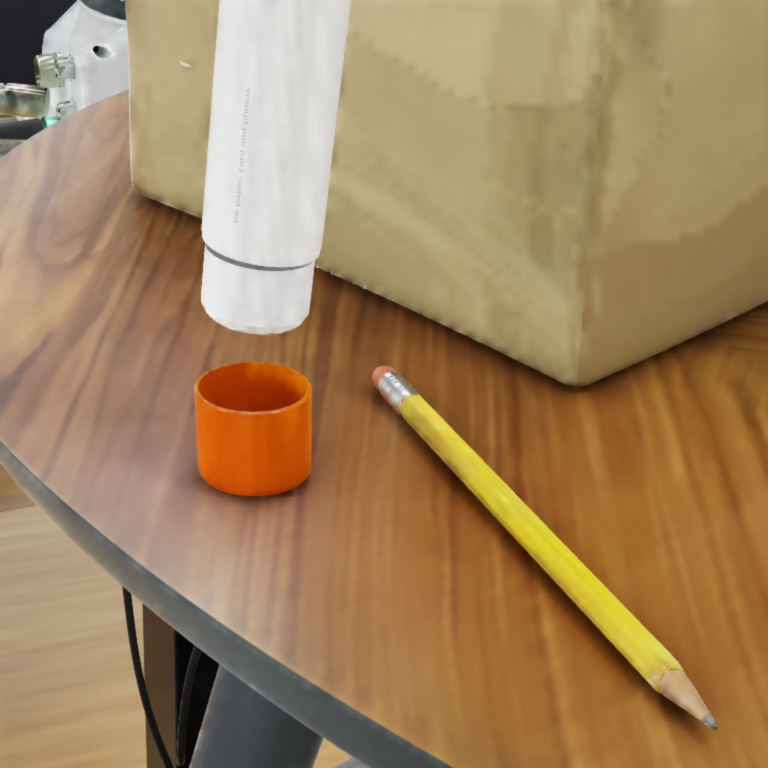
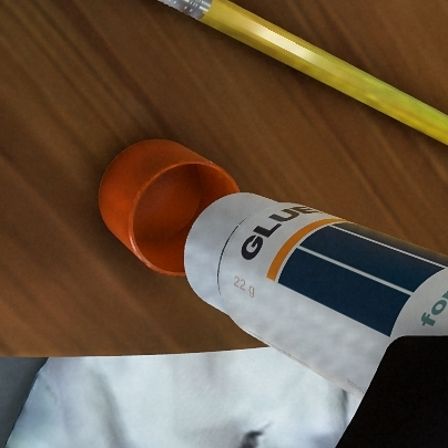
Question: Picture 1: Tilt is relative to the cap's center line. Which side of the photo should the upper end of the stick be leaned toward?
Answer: The left.
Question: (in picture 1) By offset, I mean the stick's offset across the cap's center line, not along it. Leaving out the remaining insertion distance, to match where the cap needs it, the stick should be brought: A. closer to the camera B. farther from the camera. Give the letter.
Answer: B
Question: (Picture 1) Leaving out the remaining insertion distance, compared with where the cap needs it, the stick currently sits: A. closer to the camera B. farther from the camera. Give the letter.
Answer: A
